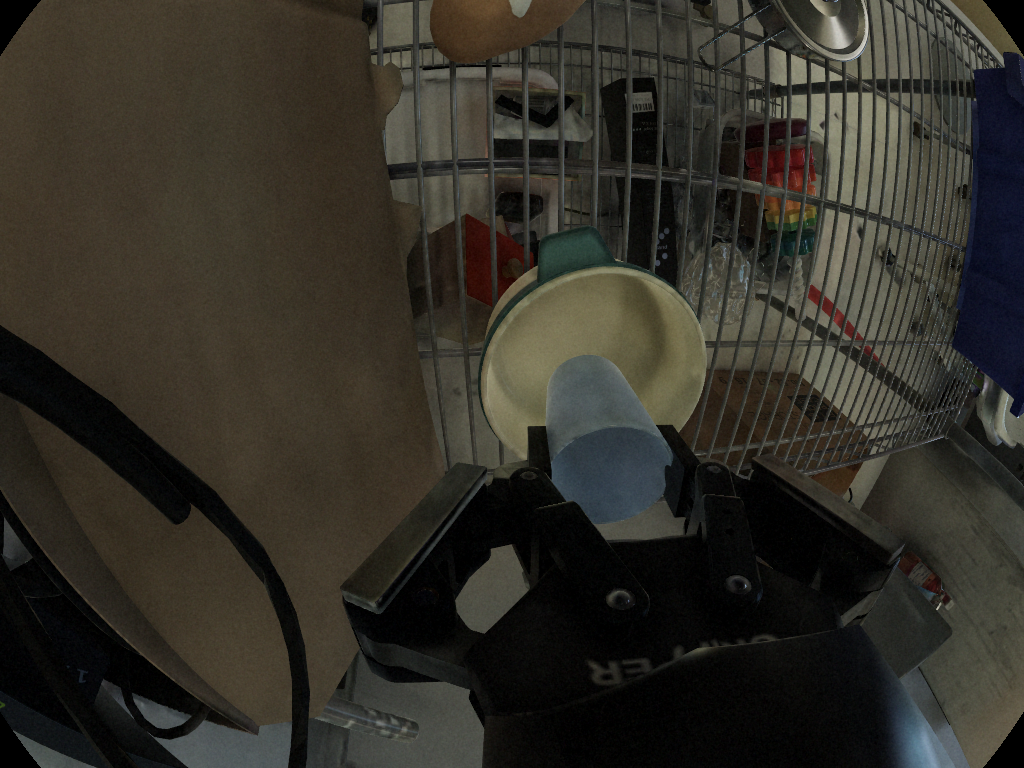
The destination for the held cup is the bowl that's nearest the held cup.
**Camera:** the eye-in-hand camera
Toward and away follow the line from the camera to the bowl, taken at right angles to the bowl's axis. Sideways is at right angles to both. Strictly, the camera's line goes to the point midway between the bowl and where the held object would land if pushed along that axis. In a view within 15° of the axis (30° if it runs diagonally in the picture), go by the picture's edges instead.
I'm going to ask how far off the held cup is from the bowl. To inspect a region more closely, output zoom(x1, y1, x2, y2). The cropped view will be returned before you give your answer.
zoom(320, 130, 750, 560)
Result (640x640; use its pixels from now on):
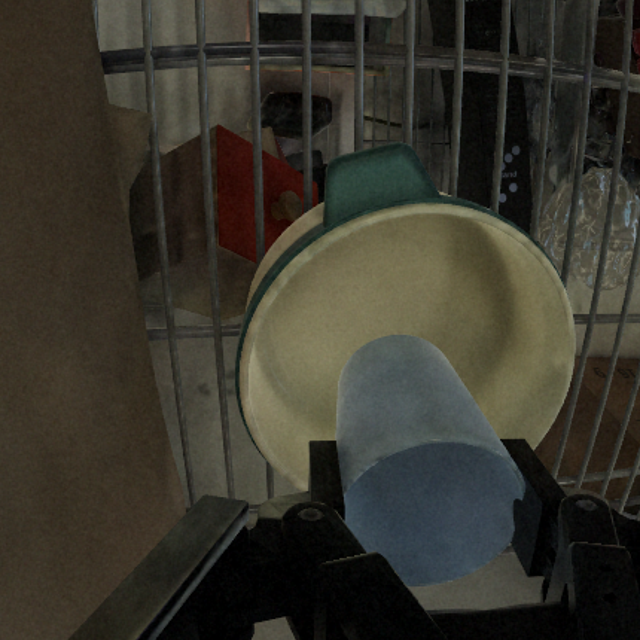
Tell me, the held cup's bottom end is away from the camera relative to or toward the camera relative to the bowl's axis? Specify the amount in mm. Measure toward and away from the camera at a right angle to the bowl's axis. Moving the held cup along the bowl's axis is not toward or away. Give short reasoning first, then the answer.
Leading end at (395, 385), bowl at (419, 382)
Gap along the axis ≈ 8.8 mm
Pushed straight in, it lands at (389, 372)
Its miss has a component of 22.6 px toward the camera
Scale that way ≈ 2.42 px/mm
Offset = 22.6 / 2.42 = 9.3 mm
=> Toward, 9.3 mm
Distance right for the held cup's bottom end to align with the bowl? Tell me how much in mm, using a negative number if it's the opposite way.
+7.8
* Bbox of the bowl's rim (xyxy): [247, 214, 570, 510]
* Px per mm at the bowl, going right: 2.8
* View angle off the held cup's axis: 31°
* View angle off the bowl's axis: 34°
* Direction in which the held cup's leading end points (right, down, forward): [0.01, -0.49, 0.87]
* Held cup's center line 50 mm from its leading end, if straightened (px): (438, 477)
